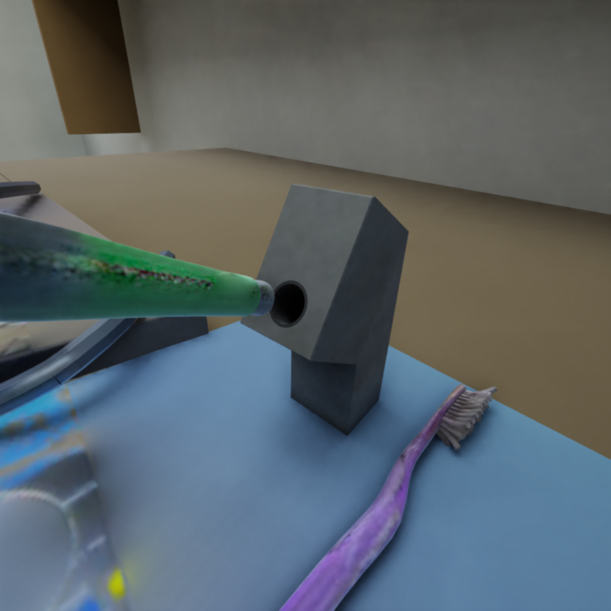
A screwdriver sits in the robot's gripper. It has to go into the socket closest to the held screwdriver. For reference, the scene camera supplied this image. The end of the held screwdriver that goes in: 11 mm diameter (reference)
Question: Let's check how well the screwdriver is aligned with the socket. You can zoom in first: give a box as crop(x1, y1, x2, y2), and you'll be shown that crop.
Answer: crop(130, 160, 350, 380)
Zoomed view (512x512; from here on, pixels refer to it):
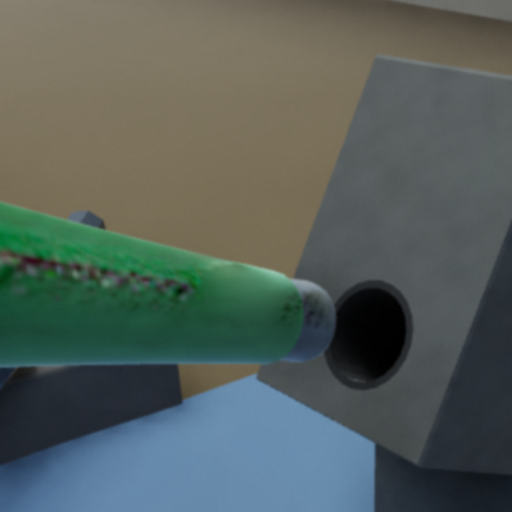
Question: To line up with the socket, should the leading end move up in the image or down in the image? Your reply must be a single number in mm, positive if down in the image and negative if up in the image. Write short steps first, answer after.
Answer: Leading end at (309, 322), socket at (366, 334)
Gap along the axis ≈ 11.4 mm
Pushed straight in, it lands at (366, 338)
Its miss has a component of 3.7 px down in the image
Scale that way ≈ 7.63 px/mm
Offset = 3.7 / 7.63 = 0.5 mm
Final answer: -0.5
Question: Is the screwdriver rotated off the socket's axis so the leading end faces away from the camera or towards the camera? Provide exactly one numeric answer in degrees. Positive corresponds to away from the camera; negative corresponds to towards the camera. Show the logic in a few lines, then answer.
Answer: Leading end at (309, 322)
30 mm back along its center line: (105, 299)
If it were straight, that would be at (91, 260)
The difference has a component of 20.4 px towards the camera
At about 6.58 px/mm, that's 20.4 / 6.58 = 3.1 mm
Its rear end leans asin(3.1 / 30) = 6° that way, so its leading end points away from the camera
Final answer: 6
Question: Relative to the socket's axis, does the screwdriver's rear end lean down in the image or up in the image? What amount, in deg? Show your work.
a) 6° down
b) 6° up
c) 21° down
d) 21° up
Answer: Leading end at (309, 322)
30 mm back along its center line: (105, 299)
If it were straight, that would be at (91, 260)
The difference has a component of 33.3 px down in the image
At about 11.17 px/mm, that's 33.3 / 11.17 = 3.0 mm
Its rear end leans asin(3.0 / 30) = 6° that way, so its leading end points up in the image
Final answer: a
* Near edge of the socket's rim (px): (404, 345)
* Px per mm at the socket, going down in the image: 7.6
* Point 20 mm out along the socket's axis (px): (258, 303)
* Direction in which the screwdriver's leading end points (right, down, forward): [0.50, 0.05, 0.86]
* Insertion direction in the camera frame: [0.56, 0.17, 0.81]
